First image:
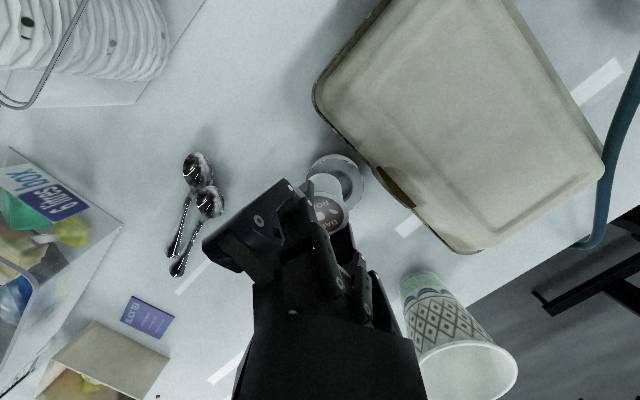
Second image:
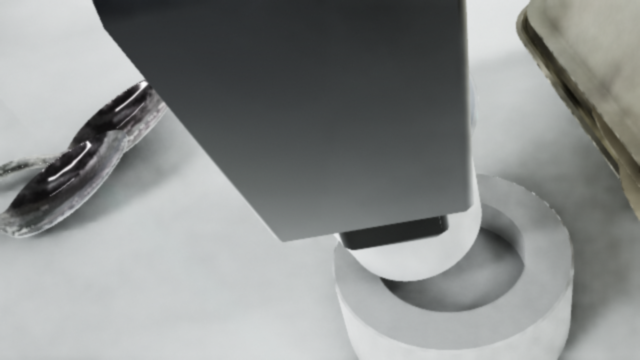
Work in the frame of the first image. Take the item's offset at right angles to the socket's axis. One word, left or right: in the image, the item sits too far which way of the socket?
left
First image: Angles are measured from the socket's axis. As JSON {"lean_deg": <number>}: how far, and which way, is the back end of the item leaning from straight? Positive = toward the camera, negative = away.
{"lean_deg": -14}
